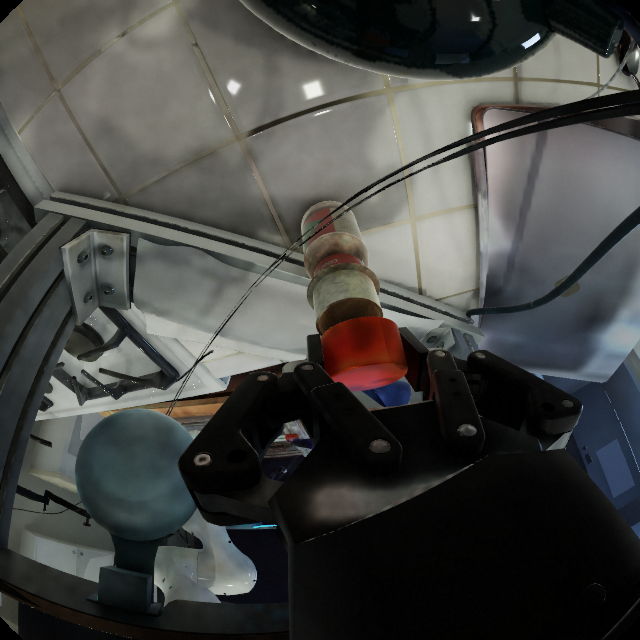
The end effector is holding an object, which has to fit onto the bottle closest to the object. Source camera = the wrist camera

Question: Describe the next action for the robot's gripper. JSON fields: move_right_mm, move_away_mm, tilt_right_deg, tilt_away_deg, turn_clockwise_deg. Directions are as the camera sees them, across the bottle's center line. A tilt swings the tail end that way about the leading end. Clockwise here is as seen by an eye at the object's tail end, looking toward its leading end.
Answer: {"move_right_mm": -3.5, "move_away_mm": -3.1, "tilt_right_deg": 2, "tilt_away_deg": -13, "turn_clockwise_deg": 0}

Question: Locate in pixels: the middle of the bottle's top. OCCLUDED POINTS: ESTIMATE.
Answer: (350, 322)

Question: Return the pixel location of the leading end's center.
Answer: (359, 336)

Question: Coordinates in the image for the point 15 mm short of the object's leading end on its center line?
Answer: (364, 362)

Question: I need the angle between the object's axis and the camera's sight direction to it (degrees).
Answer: 65

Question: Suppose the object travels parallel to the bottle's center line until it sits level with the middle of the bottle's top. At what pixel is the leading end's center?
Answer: (356, 324)
